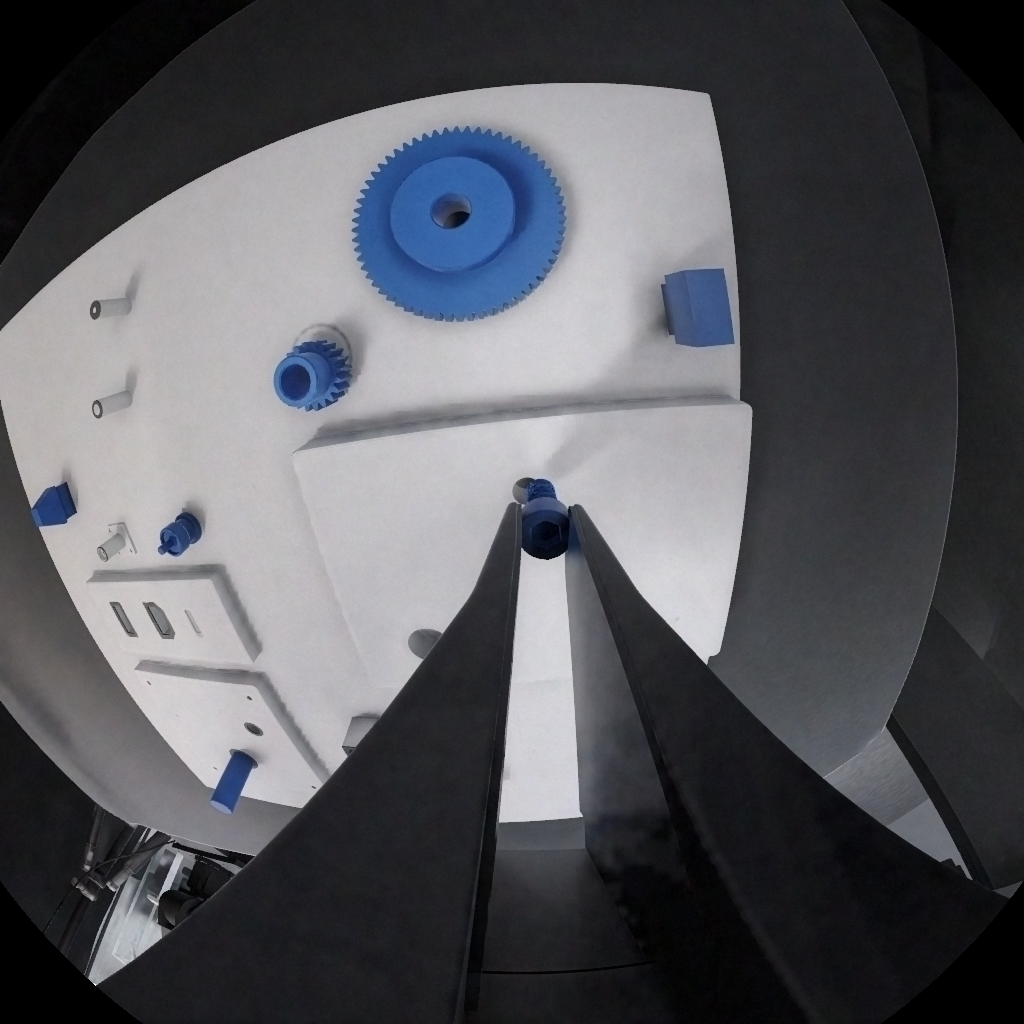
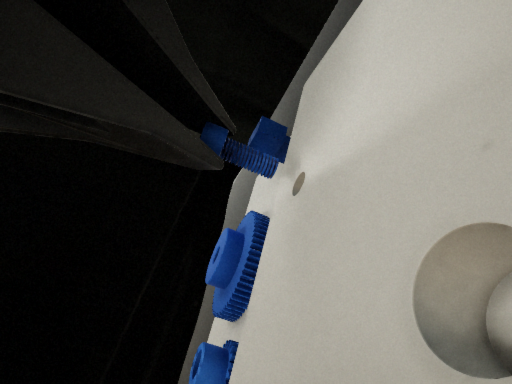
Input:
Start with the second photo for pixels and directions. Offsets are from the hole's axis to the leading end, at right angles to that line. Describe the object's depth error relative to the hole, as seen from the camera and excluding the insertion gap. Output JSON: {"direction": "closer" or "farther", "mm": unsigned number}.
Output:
{"direction": "farther", "mm": 4.8}
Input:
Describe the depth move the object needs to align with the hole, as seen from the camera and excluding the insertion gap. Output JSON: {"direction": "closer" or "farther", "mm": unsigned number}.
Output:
{"direction": "closer", "mm": 4.8}
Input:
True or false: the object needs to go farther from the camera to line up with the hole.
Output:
False
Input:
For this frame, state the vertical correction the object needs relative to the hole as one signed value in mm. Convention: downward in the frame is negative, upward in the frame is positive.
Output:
-1.4 mm
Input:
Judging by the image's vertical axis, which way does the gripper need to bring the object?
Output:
Down
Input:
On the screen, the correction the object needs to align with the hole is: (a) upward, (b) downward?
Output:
(b) downward
